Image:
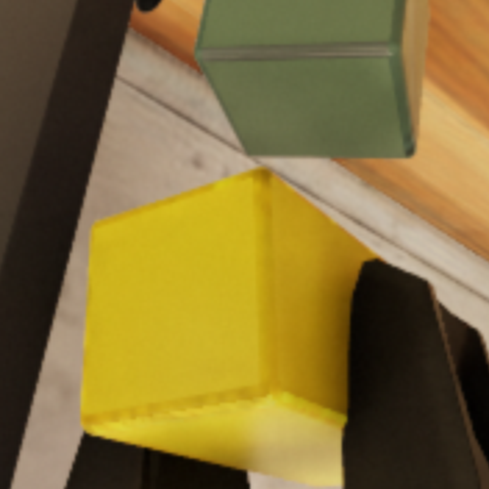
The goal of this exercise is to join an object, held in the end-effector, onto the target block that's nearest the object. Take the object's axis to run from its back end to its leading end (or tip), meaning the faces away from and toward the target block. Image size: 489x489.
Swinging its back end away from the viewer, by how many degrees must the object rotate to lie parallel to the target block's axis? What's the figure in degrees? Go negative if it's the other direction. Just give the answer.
+3

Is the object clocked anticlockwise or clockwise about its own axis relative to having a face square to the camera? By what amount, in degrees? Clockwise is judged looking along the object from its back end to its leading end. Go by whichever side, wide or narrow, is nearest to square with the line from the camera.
29 deg anticlockwise

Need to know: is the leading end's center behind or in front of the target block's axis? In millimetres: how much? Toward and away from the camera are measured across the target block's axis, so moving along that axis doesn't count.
12 mm behind

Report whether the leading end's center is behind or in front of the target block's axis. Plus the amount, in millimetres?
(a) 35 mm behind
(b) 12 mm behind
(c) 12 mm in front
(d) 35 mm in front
b

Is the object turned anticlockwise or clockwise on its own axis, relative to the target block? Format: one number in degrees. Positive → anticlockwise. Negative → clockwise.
+19

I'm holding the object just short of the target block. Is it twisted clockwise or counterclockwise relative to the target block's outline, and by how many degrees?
Counterclockwise, 19 degrees.

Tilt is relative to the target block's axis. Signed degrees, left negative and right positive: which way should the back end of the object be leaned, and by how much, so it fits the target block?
-10°
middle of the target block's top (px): (310, 112)
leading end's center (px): (291, 267)
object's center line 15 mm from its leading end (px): (295, 361)
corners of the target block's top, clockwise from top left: (187, 54), (401, 50), (415, 163), (241, 159)
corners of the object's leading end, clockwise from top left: (87, 218), (264, 157), (448, 305), (307, 334)
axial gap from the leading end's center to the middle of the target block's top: 20 mm
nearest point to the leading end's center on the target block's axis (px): (291, 236)
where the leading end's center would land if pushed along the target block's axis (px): (308, 152)
